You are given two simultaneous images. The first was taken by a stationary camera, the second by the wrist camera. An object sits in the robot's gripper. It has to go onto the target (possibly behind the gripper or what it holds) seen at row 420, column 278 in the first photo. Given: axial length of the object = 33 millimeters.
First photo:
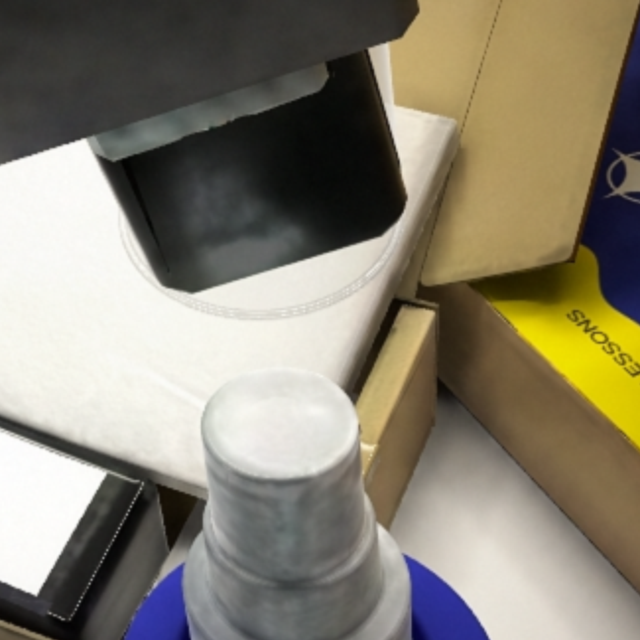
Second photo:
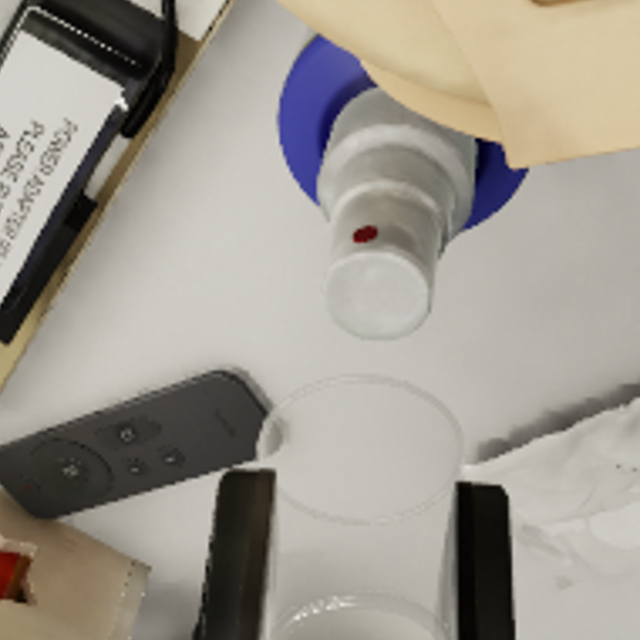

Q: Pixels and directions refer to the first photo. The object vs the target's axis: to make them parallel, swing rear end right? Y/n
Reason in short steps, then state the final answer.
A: Leading end at (258, 213)
10 mm back along its center line: (255, 140)
If it were straight, that would be at (251, 133)
The difference has a component of 3.6 px right
At about 10.88 px/mm, that's 3.6 / 10.88 = 0.3 mm
Its rear end leans asin(0.3 / 10) = 2° that way, so its leading end points left
So: No
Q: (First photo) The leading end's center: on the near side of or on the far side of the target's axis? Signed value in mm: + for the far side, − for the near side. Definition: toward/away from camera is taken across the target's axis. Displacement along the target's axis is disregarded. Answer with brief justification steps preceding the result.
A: The first photo: leading end at (258, 213), target at (278, 420)
The second photo: leading end at (361, 452), target at (376, 299)
Let g be the gap along the axis, d the offset away from the first photo's camera, and s the offset to the right in the first photo
s ≈ -0.1 mm
In the first photo it looks 20.3 mm out along the axis: 0.66 g + 0.75 d = 20.3
In the second photo it looks 1.6 mm across the axis (right is positive): -1.0 d + 0.02 s = 1.6
Solving: g = 32.6 mm, d = -1.6 mm
So: -1.6
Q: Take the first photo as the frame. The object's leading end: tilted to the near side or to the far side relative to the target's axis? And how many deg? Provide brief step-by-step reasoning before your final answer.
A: Leading end at (258, 213)
10 mm back along its center line: (255, 140)
If it were straight, that would be at (251, 133)
The difference has a component of 7.1 px to the near side
At about 6.61 px/mm, that's 7.1 / 6.61 = 1.1 mm
Its rear end leans asin(1.1 / 10) = 6° that way, so its leading end points to the far side
So: Far side, 6°
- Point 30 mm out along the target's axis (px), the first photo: (260, 223)
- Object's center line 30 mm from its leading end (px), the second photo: (360, 635)
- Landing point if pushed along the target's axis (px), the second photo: (386, 301)
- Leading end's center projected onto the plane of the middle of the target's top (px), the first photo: (278, 431)
